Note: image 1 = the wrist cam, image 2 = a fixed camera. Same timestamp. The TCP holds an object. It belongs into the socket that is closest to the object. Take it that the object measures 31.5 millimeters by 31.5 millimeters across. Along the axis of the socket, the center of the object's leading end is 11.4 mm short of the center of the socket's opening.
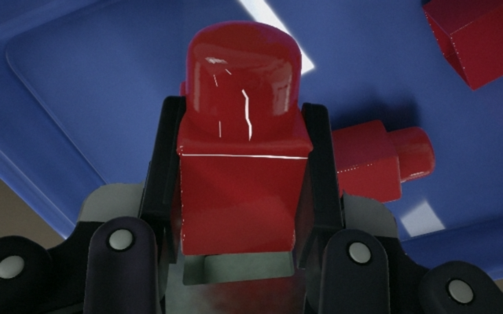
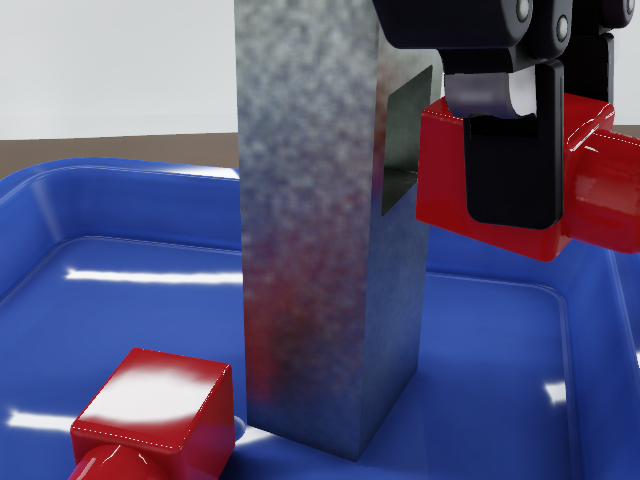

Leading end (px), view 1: (234, 212)
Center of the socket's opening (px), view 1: (237, 236)
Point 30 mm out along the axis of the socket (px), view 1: (224, 167)
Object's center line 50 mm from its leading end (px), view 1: (244, 63)
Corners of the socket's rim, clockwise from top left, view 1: (190, 203), (284, 194), (295, 275), (182, 286)
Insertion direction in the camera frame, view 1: [0.10, 0.76, 0.64]
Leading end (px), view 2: (447, 146)
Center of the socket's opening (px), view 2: (407, 138)
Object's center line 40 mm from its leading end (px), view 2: (594, 186)
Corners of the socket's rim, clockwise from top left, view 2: (387, 96), (433, 63), (424, 174), (381, 218)
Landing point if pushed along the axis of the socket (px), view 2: (407, 138)
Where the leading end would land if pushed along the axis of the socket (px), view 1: (239, 236)
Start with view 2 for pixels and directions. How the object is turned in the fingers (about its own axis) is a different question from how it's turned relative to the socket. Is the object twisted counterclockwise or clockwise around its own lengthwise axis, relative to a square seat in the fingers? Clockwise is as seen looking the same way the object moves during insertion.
Counterclockwise
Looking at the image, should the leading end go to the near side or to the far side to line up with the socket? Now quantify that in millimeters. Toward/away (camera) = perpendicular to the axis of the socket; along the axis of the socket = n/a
Far side, 0.5 mm
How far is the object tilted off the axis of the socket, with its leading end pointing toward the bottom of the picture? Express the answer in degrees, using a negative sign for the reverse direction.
-5
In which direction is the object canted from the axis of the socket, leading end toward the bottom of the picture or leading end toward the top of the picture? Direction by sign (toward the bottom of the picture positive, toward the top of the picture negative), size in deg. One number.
-5
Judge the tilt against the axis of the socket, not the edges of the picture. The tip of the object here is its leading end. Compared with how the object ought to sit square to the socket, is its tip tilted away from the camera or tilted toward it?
Away from the camera
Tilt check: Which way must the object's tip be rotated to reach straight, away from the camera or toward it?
The tip must be rotated 9° toward the camera.
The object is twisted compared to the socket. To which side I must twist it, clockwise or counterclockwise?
Clockwise
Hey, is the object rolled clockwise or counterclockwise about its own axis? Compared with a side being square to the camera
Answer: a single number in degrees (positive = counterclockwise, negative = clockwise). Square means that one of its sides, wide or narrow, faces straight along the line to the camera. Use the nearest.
27
